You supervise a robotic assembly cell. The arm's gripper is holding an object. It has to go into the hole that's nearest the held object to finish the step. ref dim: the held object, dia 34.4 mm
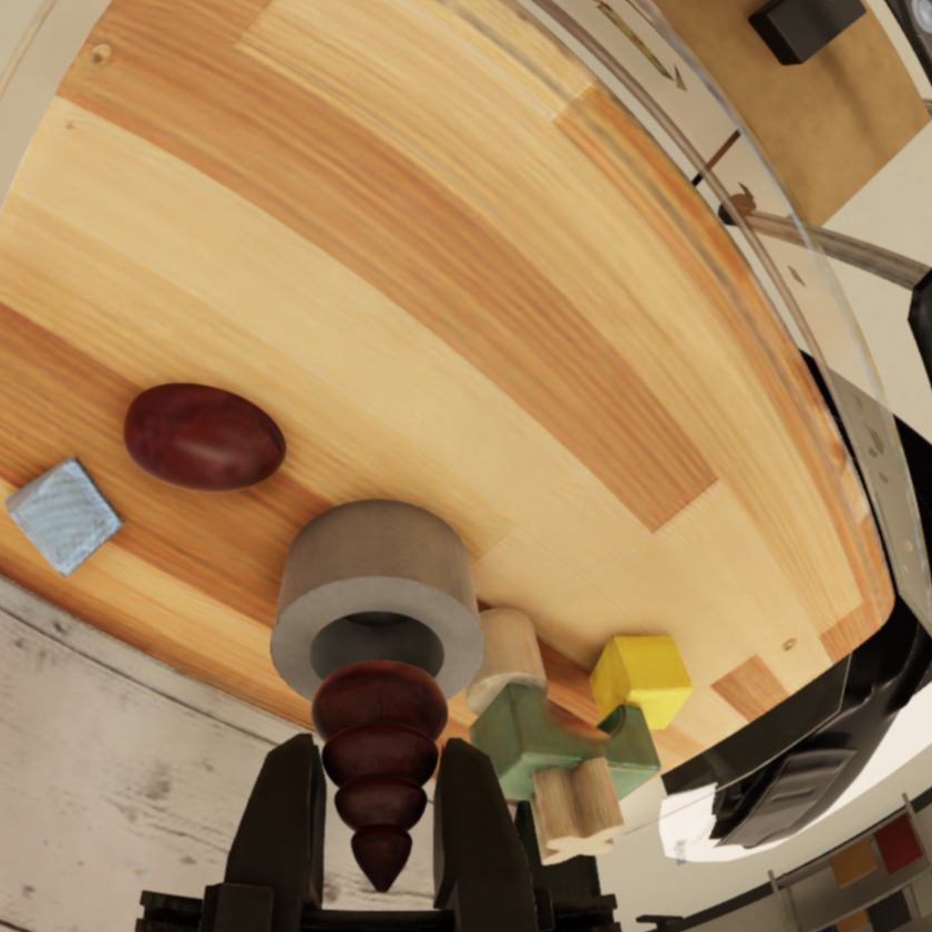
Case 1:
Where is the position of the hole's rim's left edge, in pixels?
(309, 658)
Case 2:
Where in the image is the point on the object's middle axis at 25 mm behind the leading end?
(380, 779)
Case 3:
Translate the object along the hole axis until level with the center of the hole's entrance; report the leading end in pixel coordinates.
(379, 642)
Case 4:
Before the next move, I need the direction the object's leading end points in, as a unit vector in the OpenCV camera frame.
[-0.02, -0.71, 0.70]
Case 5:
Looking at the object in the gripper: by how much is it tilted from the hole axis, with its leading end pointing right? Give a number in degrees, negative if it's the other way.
-1
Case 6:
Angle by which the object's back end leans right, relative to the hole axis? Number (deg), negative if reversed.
1
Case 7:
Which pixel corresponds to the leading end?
(379, 690)
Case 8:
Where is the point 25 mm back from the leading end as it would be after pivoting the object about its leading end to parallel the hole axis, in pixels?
(378, 775)
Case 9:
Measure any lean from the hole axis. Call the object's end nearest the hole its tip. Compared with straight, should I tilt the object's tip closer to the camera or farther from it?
Farther from the camera.
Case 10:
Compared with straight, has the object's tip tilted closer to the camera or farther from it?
Closer to the camera.
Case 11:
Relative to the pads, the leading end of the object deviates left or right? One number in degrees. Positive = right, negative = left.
-1
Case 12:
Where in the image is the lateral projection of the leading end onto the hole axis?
(376, 706)
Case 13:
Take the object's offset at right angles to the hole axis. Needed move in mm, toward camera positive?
-7.3 mm
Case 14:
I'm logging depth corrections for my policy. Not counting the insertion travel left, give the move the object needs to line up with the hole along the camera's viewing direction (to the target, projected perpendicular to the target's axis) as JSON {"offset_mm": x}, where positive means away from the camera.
{"offset_mm": 7.3}
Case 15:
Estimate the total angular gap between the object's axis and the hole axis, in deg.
4
